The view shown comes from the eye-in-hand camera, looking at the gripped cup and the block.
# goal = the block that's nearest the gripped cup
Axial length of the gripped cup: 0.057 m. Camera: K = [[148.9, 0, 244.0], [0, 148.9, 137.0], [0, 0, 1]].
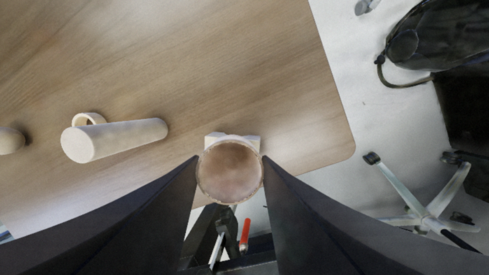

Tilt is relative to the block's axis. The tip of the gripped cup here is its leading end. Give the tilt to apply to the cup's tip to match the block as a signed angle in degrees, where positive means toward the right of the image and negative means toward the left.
+11°

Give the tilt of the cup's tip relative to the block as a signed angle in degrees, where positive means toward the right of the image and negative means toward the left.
-11°

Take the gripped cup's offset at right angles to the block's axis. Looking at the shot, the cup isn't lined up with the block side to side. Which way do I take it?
Left

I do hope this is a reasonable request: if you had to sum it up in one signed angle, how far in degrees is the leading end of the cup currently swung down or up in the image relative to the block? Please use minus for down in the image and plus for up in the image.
-5°

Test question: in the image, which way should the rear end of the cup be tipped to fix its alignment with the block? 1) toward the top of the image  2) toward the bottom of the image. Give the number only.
2

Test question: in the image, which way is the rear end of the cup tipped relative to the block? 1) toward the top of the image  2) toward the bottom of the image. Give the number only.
1
